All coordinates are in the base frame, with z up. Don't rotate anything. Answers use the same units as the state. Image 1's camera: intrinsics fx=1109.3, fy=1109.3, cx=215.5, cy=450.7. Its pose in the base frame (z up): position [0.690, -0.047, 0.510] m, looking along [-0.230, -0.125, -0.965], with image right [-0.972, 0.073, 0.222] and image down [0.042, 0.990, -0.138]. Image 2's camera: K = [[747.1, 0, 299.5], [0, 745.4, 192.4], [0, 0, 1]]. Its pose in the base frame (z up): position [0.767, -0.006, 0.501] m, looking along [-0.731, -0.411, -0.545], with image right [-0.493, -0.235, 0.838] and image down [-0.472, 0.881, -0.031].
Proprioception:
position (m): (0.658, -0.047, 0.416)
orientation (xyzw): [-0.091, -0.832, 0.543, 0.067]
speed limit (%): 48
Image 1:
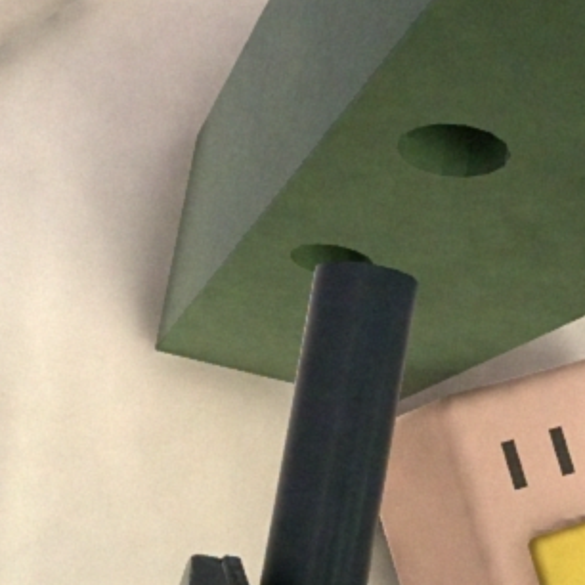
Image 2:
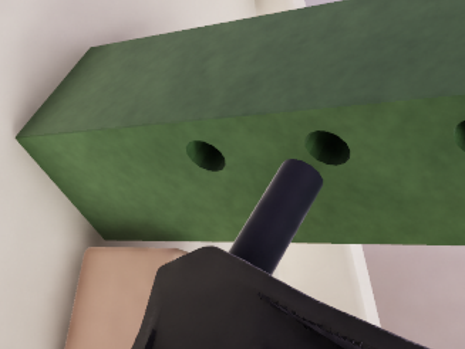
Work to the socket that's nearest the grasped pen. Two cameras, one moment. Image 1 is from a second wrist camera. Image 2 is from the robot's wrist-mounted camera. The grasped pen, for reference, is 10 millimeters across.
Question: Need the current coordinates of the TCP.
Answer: (0.658, -0.047, 0.416)

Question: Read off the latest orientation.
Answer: [-0.091, -0.832, 0.543, 0.067]

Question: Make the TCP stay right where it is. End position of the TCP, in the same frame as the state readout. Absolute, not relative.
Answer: (0.658, -0.047, 0.416)
